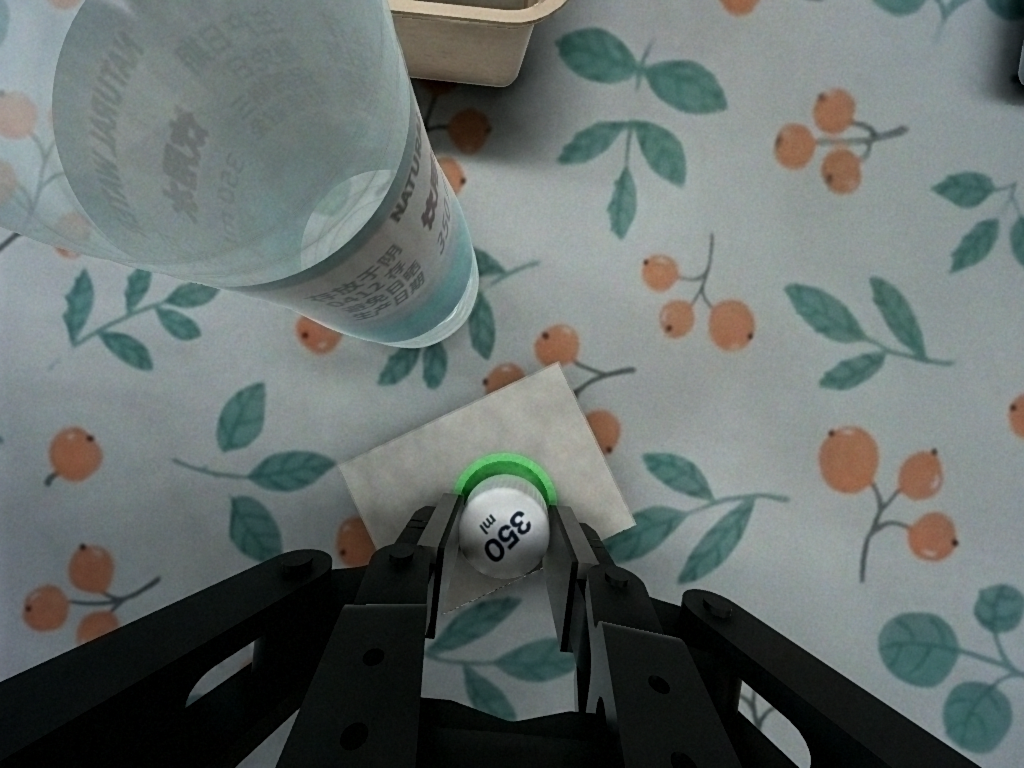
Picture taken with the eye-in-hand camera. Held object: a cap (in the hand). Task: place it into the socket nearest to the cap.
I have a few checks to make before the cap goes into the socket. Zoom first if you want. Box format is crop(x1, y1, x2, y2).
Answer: crop(410, 430, 620, 640)
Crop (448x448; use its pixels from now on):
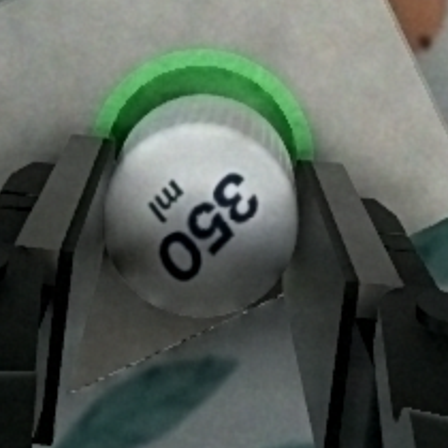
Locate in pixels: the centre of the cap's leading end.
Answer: (204, 181)
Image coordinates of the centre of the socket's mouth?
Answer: (201, 161)
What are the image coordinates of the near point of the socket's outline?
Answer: (209, 66)
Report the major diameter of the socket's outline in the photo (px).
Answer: 193 px
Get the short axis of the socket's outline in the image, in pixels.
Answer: 190 px
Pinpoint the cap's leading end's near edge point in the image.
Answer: (212, 94)
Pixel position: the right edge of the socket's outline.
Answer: (297, 170)
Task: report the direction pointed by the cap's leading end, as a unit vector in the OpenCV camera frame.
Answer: [0.03, -0.04, 1.00]
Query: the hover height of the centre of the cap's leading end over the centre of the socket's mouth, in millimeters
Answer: 2.3 mm
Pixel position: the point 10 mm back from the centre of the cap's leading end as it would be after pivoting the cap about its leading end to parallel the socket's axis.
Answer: (202, 207)
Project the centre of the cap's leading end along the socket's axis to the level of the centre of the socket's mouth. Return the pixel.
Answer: (204, 176)
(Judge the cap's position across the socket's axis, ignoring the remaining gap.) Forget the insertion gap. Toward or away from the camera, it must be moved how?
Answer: Toward the camera
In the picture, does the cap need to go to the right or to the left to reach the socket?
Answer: It needs to go to the left.
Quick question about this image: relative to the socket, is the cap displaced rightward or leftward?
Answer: It's displaced rightward.
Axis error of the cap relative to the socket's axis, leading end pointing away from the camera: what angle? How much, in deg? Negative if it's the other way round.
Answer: -2
